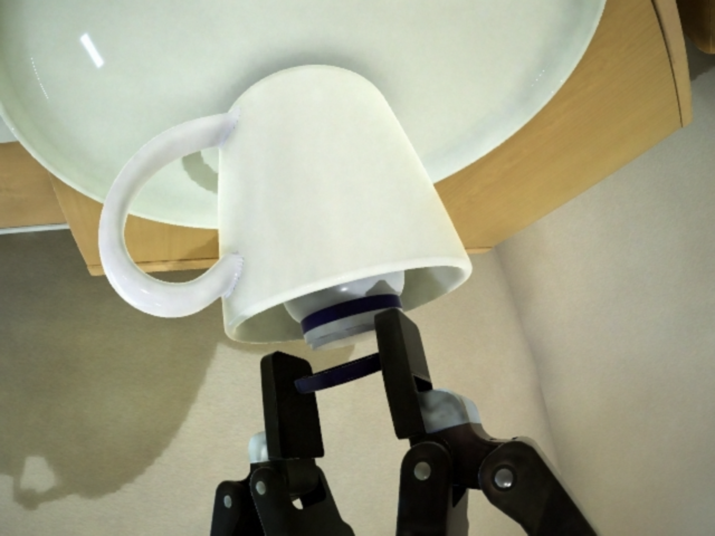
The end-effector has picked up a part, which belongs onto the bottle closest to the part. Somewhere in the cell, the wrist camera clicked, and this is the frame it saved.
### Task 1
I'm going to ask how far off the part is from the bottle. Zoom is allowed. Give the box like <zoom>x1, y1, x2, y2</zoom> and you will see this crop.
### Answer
<zoom>240, 220, 460, 440</zoom>
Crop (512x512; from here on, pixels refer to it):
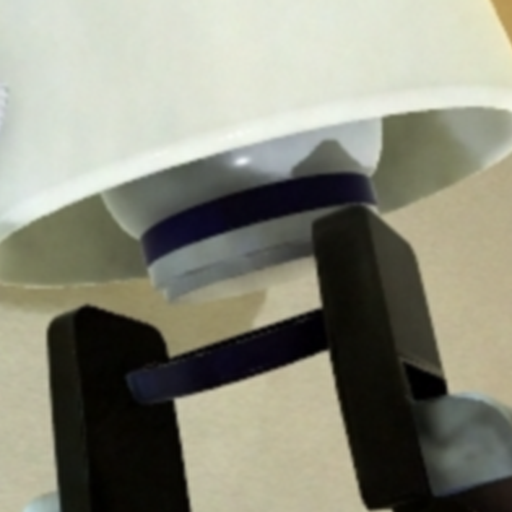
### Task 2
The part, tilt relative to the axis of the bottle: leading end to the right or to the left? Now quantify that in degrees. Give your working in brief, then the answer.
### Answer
Leading end at [254, 332]
10 mm back along its center line: [277, 395]
If it were straight, that would be at [273, 397]
The difference has a component of 4.2 px to the right
At about 6.87 px/mm, that's 4.2 / 6.87 = 0.6 mm
Its tail end leans asin(0.6 / 10) = 3° that way, so its leading end points to the left
Answer: 3° left
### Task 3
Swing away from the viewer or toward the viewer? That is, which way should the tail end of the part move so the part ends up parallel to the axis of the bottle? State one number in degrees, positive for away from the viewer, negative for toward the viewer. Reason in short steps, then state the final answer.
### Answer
If it were straight, the part would be seen about 88° from end-on
It's seen about 92° from end-on
Its tail end leans 92 - 88 = 4° away from the viewer, so its leading end points toward the viewer
Answer: -4
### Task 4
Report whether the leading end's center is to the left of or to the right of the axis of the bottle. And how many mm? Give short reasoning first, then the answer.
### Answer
Leading end at [254, 332], bottle at [273, 278]
Gap along the axis ≈ 7.9 mm
Pushed straight on, it lands at [240, 280]
Its miss has a component of 32.4 px to the left
Scale that way ≈ 6.5 px/mm
Offset = 32.4 / 6.5 = 5.0 mm
Answer: 5.0 mm left
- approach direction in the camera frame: [-0.27, -0.92, 0.30]
